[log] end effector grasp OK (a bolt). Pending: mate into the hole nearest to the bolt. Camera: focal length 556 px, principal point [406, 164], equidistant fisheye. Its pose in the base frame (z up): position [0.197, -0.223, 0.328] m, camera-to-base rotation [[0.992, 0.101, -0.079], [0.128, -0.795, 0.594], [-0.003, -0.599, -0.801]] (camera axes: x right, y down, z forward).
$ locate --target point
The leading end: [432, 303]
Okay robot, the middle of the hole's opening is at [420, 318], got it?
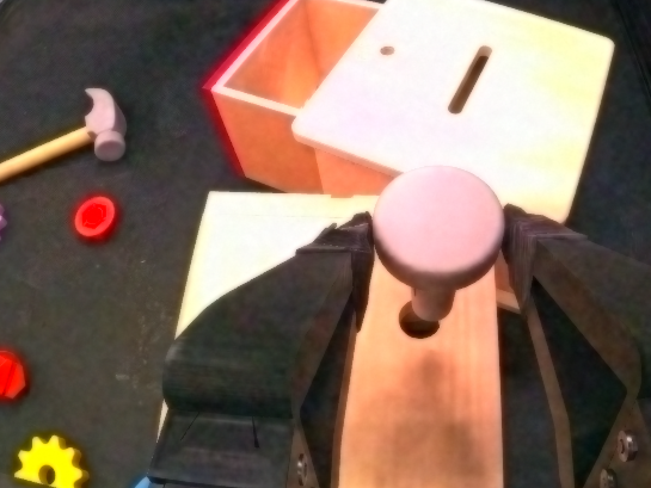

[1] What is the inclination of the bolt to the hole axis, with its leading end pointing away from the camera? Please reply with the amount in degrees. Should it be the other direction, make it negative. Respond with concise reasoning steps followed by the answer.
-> If it were straight, the bolt would be seen about 23° from end-on
It's seen about 23° from end-on
Its upper end leans 23 - 23 = 0°
Answer: 0

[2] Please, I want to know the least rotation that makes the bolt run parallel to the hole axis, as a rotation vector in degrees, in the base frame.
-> [1, 0, 0]

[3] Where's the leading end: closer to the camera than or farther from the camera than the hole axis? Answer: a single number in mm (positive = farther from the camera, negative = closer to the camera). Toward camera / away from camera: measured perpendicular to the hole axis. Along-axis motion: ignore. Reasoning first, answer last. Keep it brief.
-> Leading end at [432, 303], hole at [420, 318]
Gap along the axis ≈ 26.2 mm
Pushed straight in, it lands at [429, 329]
Its miss has a component of 10.0 px closer to the camera
Scale that way ≈ 2.44 px/mm
Offset = 10.0 / 2.44 = 4.1 mm
Answer: -4.1

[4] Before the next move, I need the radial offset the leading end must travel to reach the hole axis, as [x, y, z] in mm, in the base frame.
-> [-4.0, 3.9, 0.0]

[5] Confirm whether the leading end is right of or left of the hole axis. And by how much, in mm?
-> 3.9 mm right

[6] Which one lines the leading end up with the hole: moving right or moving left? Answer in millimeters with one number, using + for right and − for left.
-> -3.9
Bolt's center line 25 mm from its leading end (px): [434, 270]
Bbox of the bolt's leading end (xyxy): [411, 284, 452, 321]
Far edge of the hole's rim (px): [421, 299]
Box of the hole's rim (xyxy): [398, 299, 441, 338]
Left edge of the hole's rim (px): [398, 316]
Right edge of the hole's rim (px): [441, 320]
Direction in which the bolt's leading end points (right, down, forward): [0.01, 0.61, 0.79]
